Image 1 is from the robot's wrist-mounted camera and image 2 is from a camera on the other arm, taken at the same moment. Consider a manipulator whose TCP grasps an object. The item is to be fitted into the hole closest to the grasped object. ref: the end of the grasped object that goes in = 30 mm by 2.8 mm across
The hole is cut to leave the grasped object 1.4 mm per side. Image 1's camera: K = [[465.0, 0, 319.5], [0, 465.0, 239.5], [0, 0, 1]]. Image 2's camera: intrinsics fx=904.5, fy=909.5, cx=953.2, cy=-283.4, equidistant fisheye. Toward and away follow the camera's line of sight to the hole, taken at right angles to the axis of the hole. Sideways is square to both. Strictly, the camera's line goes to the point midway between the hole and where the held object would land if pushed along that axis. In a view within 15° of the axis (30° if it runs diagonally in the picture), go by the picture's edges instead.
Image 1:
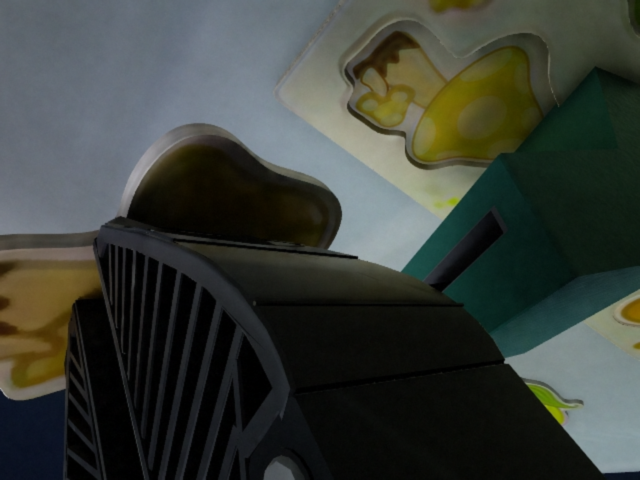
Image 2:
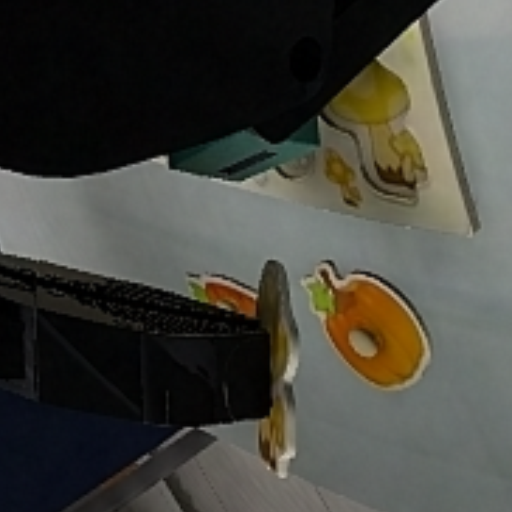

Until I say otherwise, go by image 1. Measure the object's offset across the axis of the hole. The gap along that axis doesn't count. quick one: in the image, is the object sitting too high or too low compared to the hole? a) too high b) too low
a

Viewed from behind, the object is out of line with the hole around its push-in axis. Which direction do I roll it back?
Clockwise

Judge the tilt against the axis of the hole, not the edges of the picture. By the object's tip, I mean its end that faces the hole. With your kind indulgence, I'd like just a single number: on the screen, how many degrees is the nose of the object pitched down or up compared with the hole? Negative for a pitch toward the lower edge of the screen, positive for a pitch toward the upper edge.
+15°

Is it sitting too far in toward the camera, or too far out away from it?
Too far in toward the camera

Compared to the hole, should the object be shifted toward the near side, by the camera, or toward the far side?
Toward the far side, 2.8 mm.

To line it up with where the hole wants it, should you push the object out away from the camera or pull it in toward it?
Push out
